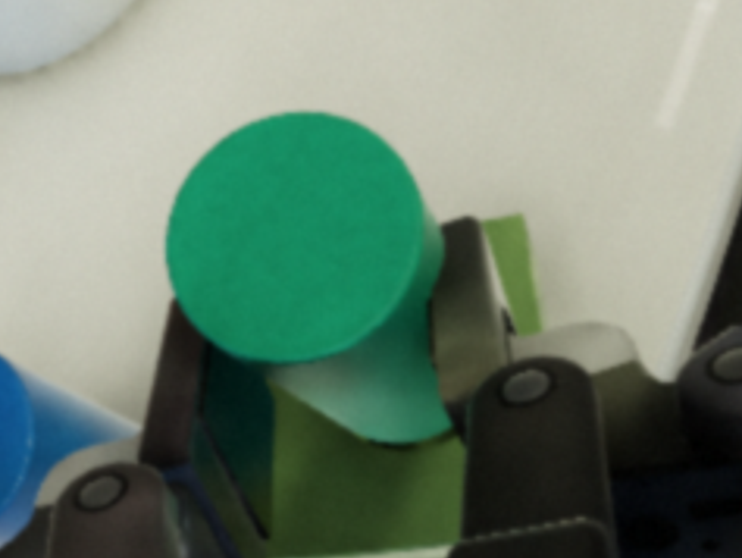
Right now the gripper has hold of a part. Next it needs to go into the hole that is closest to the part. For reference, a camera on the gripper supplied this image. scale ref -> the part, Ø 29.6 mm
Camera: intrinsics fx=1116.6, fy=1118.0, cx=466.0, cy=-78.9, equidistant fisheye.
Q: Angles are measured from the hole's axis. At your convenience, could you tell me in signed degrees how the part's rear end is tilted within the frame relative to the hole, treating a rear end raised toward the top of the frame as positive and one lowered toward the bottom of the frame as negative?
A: -2°

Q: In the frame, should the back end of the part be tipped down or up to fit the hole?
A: up

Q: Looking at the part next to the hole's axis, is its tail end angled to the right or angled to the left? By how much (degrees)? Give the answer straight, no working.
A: Right, 1°

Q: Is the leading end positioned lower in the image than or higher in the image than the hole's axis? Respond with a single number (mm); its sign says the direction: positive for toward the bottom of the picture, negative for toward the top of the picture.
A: 0

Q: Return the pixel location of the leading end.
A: (400, 352)

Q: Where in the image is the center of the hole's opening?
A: (409, 359)

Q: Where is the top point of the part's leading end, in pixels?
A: (402, 264)

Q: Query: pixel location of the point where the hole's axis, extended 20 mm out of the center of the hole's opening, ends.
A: (380, 327)

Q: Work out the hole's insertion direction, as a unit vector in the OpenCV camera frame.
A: [0.16, 0.58, 0.79]

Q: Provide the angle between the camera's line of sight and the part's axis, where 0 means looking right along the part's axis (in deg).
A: 17°

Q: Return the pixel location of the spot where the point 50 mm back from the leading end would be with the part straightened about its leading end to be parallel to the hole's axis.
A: (309, 247)

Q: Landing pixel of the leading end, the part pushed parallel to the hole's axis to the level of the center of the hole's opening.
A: (409, 361)
